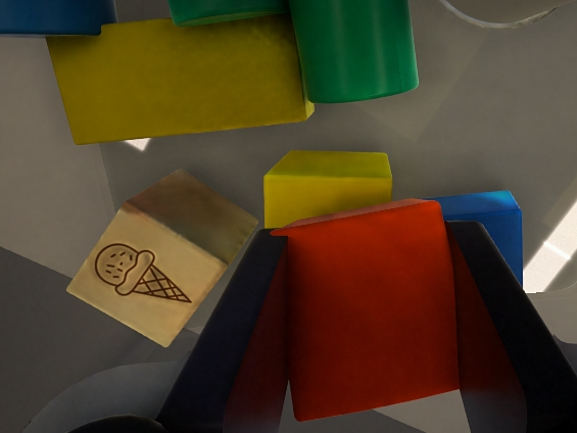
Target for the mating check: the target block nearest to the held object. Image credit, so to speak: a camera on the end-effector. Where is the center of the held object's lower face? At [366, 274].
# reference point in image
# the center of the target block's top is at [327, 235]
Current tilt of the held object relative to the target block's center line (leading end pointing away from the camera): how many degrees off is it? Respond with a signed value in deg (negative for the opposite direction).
21

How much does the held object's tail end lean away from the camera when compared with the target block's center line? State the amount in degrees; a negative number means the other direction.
-21
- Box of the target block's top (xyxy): [262, 175, 393, 291]
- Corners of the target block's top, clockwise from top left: [262, 175], [393, 179], [387, 291], [264, 289]

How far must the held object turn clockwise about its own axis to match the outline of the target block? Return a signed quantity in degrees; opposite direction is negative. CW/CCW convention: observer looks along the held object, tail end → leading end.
12

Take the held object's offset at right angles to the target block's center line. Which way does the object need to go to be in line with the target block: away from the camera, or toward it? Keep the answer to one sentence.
It needs to go toward the camera.

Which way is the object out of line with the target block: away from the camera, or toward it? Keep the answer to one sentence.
It is out of line away from the camera.
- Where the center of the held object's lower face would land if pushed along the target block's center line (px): [366, 258]
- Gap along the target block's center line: 7.3 mm
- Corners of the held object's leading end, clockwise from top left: [294, 220], [415, 197], [440, 329], [314, 356]

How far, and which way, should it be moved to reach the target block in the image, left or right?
10.3 mm left

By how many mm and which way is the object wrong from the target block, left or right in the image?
10.3 mm right

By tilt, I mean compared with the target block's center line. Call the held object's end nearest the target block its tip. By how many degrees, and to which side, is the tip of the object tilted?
3° to the right

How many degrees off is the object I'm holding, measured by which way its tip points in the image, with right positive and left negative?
3°

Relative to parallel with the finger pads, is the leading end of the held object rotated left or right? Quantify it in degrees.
1 degree right

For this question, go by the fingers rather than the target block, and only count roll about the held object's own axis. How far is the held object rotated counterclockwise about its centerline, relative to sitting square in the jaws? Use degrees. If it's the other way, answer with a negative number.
10
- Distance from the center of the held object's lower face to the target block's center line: 11.4 mm
